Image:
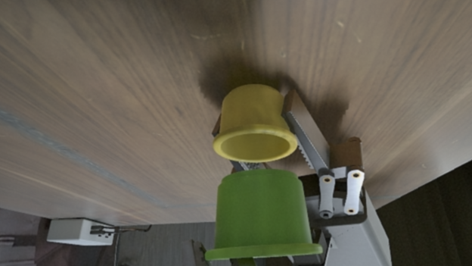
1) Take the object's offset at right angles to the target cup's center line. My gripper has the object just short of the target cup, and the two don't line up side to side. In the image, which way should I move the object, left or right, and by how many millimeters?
Left, 1.8 mm

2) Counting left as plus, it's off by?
-1.8 mm

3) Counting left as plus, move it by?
1.8 mm

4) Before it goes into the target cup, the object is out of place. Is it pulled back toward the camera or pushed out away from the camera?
Pulled back
